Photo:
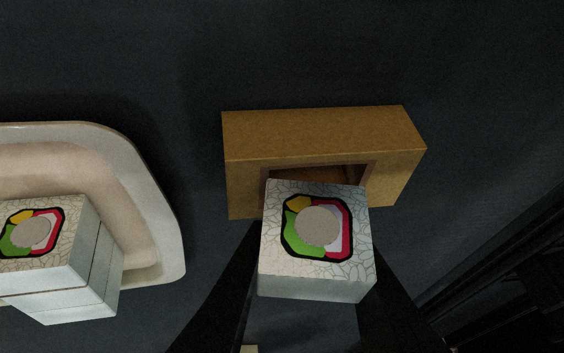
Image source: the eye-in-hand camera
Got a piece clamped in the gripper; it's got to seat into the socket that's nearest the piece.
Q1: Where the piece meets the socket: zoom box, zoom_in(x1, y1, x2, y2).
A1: zoom_in(240, 70, 450, 280)
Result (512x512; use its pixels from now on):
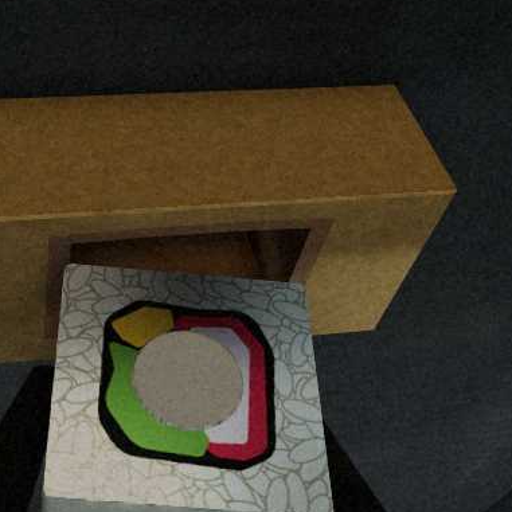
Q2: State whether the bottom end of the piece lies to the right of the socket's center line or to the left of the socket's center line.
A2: Left
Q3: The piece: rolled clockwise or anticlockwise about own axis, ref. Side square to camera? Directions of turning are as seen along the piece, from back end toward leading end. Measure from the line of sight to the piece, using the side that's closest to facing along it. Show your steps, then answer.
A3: Across its leading end, its midline runs from [62, 301] to [288, 320]
Square to the camera, that would run from [63, 311] to [291, 311]
So it's rolled about 9° clockwise
Answer: Clockwise
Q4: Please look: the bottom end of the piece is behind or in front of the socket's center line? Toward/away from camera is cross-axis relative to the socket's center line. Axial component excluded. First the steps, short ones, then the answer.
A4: Leading end at [175, 311], socket at [182, 281]
Gap along the axis ≈ 8.5 mm
Pushed straight in, it lands at [165, 271]
Its miss has a component of 14.5 px toward the viewer
Scale that way ≈ 3.38 px/mm
Offset = 14.5 / 3.38 = 4.3 mm
Answer: In front
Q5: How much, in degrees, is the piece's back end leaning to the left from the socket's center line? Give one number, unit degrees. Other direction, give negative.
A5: 12
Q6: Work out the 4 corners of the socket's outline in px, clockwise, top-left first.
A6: [71, 242], [312, 226], [274, 314], [63, 332]
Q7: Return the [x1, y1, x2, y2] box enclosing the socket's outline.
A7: [63, 226, 312, 332]
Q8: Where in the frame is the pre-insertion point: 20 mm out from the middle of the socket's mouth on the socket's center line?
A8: [209, 379]
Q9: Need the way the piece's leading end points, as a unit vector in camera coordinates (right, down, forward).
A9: [0.05, -0.79, 0.61]
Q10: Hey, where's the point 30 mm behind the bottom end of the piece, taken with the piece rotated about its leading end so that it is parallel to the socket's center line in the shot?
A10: [220, 480]
